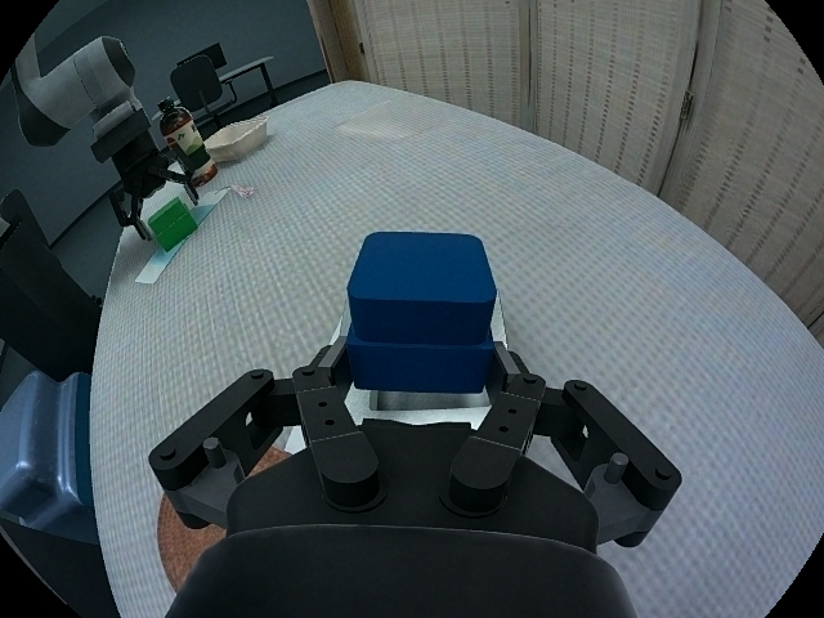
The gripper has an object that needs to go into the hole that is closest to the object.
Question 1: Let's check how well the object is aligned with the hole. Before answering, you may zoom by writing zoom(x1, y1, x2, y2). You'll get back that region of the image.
zoom(290, 220, 540, 470)
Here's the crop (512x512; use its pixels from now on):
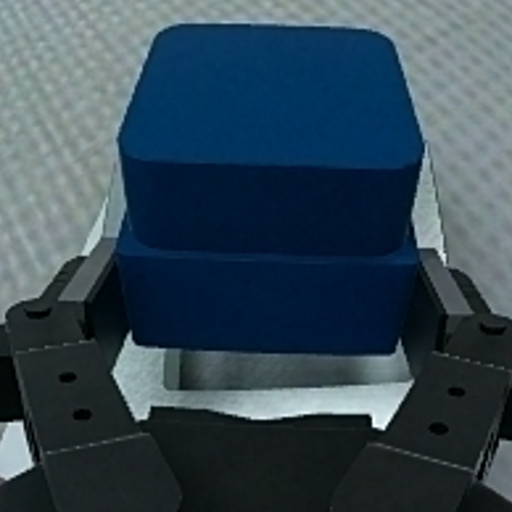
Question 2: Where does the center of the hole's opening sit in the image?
(286, 276)
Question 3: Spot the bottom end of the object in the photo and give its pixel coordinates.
(267, 258)
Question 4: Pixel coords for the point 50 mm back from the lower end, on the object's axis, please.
(272, 98)
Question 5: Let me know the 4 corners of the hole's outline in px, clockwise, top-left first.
(180, 188), (393, 173), (416, 381), (161, 391)
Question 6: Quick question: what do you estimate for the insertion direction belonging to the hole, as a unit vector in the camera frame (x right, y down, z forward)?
[0.14, 0.59, 0.79]
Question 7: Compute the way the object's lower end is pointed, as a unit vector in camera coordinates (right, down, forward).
[-0.01, 0.78, 0.62]
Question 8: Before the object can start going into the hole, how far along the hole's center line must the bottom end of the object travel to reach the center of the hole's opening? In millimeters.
13.7 mm
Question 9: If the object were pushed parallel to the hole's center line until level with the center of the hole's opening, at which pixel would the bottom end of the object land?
(273, 281)
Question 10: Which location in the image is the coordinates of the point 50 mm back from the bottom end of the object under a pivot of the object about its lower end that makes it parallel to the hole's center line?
(238, 138)
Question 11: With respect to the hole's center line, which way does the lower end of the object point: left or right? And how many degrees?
left, 11°
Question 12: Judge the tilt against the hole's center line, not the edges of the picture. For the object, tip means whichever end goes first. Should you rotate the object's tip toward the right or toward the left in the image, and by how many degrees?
Toward the right, 11°
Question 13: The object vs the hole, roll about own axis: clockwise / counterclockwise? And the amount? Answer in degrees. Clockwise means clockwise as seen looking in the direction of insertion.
0°
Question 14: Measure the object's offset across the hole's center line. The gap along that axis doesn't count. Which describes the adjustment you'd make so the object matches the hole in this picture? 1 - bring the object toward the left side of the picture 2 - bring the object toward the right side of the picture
2
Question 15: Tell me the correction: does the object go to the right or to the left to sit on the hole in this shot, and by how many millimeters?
To the right, 4.0 millimeters
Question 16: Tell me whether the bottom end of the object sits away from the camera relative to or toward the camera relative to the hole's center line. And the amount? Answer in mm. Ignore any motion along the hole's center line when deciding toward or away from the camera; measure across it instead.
toward, 0.9 mm
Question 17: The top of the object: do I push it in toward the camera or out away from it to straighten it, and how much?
In toward the camera, 13 degrees
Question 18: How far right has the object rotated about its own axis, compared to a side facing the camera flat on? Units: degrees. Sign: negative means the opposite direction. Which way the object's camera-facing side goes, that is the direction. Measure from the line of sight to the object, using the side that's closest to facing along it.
0
